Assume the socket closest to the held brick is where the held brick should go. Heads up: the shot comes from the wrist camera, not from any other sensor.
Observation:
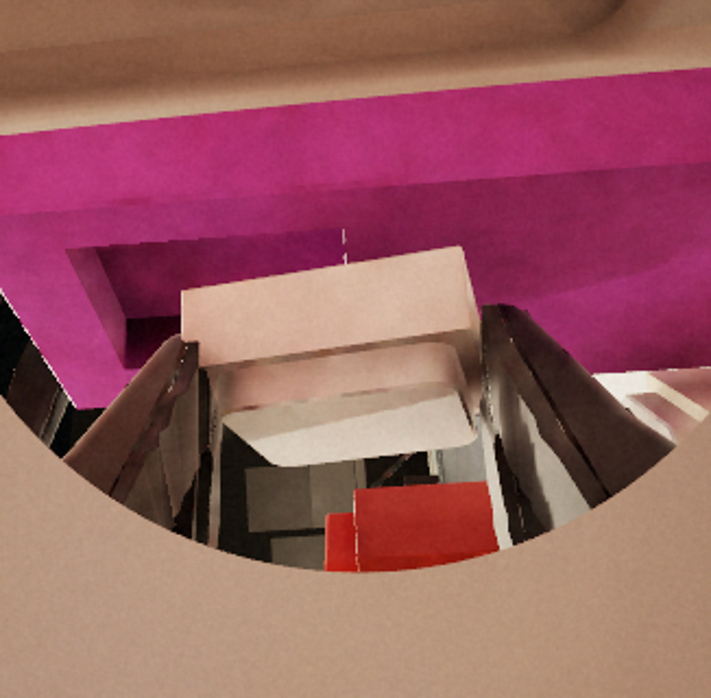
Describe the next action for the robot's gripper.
Tilt the held brick's rear end 6.4 degrees toward the camera, pivoting on its leading end. Roll it 11.1 degrees clockwise, as seen from its rear end. Move the held brick 15.8 mm left and 6.3 mm away from the camera. Then slide it straight in.
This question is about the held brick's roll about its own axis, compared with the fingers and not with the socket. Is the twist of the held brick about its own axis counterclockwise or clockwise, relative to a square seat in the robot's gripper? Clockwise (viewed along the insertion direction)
counterclockwise
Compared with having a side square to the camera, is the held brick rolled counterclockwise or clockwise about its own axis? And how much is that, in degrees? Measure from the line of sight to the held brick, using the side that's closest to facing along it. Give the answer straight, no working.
10.3 degrees counterclockwise
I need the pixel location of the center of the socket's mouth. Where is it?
(221, 307)
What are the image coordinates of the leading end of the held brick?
(346, 319)
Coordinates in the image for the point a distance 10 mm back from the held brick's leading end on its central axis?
(352, 396)
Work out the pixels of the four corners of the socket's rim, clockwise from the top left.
(63, 248), (344, 228), (350, 354), (124, 370)
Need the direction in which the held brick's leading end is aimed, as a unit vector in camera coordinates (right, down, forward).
[-0.05, -0.93, 0.35]
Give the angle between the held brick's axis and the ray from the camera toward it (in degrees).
68.0
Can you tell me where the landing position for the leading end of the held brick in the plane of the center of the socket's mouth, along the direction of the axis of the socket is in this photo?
(343, 277)
